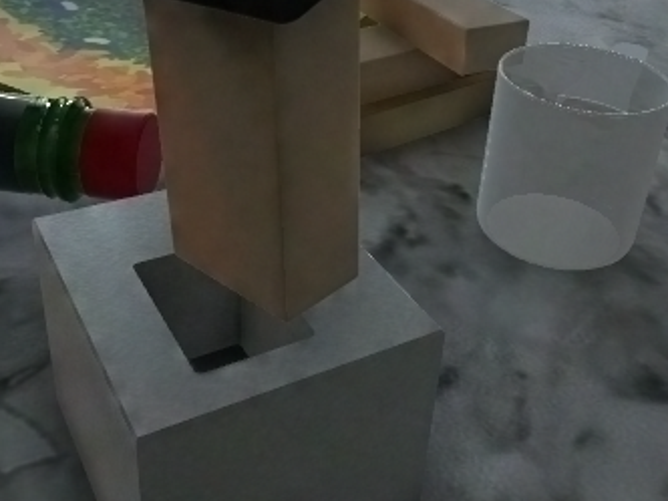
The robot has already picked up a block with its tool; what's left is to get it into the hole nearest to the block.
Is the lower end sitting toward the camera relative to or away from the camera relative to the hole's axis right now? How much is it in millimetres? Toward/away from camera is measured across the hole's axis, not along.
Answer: toward, 8.6 mm
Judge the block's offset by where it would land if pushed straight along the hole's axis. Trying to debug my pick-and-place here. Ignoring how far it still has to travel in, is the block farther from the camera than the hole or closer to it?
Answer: Closer
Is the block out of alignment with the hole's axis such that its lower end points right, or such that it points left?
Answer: right
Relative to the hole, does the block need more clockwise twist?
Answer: Yes.
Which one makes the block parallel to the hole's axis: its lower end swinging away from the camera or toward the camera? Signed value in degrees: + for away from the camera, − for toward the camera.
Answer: +1
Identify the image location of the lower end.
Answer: [265, 266]
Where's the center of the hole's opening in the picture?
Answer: [220, 298]
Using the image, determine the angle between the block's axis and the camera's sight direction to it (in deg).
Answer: 55°
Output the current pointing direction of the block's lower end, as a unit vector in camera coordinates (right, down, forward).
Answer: [-0.01, 0.87, 0.49]
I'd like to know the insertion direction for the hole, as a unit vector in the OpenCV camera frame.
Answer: [-0.08, 0.86, 0.50]
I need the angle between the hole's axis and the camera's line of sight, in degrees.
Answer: 52°
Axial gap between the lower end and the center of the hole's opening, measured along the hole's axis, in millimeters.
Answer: 12.6 mm
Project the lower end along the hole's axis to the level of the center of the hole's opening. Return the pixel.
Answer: [263, 332]
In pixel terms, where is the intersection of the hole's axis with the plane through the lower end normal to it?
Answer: [219, 234]
